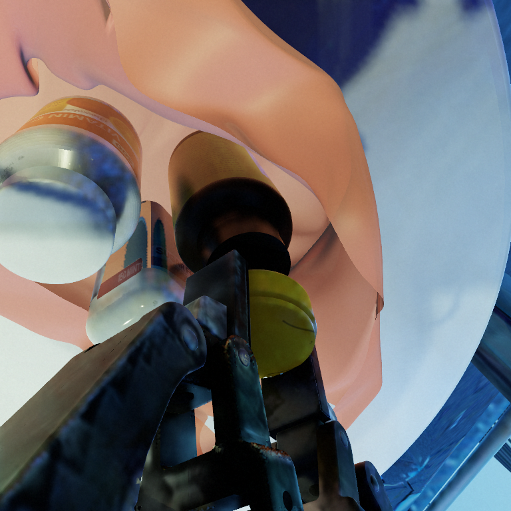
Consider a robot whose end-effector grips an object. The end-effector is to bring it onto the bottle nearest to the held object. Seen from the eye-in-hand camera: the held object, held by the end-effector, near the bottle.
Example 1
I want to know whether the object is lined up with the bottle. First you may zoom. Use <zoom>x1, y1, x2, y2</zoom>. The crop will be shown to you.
<zoom>120, 190, 340, 410</zoom>
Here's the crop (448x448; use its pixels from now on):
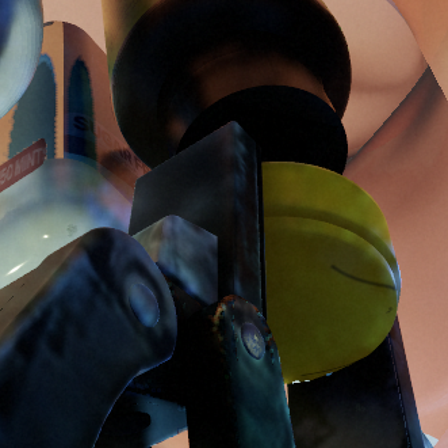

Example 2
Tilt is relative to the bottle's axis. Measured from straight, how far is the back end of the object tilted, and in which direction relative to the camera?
2°, away from the camera

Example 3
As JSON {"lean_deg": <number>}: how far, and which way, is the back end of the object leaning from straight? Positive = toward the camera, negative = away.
{"lean_deg": -2}

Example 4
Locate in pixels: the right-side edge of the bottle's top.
[346, 132]

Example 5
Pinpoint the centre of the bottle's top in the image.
[262, 163]

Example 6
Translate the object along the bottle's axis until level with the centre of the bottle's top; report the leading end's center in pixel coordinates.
[264, 216]

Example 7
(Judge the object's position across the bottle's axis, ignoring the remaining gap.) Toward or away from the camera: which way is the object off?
Away from the camera

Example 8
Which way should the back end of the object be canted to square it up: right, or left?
It should be canted right.

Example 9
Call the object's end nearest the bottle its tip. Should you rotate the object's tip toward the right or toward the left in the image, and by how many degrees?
Toward the left, 12°

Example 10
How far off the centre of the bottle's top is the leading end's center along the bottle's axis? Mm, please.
9.1 mm

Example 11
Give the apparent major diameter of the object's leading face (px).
228 px

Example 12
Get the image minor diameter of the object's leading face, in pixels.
158 px

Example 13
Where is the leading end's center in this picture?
[275, 248]

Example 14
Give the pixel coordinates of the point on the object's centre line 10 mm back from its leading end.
[277, 292]
